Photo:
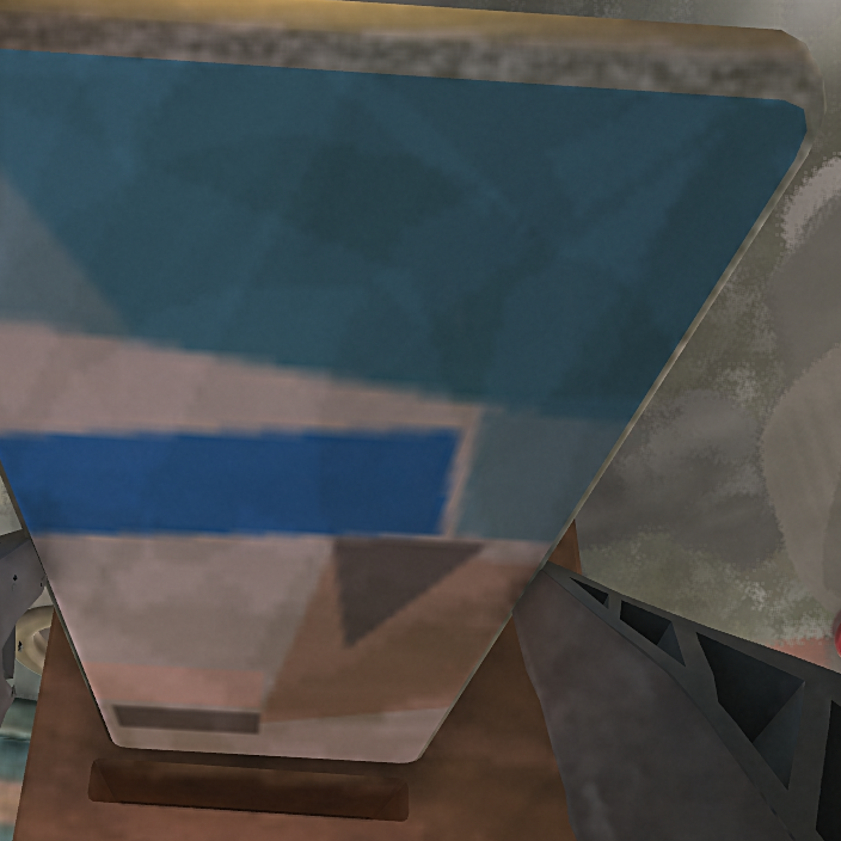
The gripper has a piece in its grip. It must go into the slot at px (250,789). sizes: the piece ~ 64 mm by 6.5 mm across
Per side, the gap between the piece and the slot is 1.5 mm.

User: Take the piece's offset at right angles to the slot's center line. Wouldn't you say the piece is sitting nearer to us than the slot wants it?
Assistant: No
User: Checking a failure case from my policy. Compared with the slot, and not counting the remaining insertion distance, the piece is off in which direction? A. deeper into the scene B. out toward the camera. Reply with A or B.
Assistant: A
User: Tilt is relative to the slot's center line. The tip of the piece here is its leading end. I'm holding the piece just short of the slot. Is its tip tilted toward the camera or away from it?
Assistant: Toward the camera.
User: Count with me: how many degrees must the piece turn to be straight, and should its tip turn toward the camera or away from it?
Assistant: 3 degrees, away from the camera.
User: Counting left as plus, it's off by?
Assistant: -1.5 mm
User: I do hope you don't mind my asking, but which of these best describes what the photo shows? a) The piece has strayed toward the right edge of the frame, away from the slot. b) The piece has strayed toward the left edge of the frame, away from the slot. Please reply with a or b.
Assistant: a
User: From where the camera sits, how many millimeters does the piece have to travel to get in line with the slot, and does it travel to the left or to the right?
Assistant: 1.5 mm, to the left
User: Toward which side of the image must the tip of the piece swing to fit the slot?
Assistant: Left
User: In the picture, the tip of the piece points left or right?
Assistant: right
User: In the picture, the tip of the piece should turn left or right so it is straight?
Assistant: left
